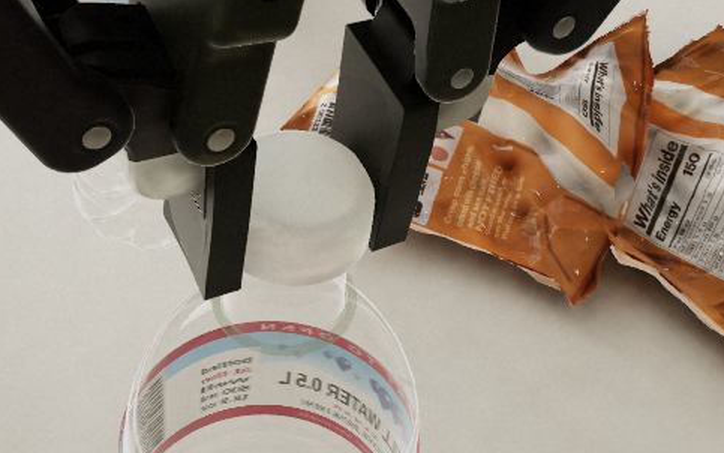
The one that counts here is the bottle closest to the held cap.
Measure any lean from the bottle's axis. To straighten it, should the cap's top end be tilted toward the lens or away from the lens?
Away from the lens, 3 degrees.

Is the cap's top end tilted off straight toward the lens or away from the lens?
Toward the lens, 3 degrees.

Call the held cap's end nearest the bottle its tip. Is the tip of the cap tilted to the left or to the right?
The tip is tilted to the left.

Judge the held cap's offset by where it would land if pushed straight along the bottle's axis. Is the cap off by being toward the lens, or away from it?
Away from the lens, 1.6 mm.

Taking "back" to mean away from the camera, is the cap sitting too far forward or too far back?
too far back

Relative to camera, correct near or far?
Near
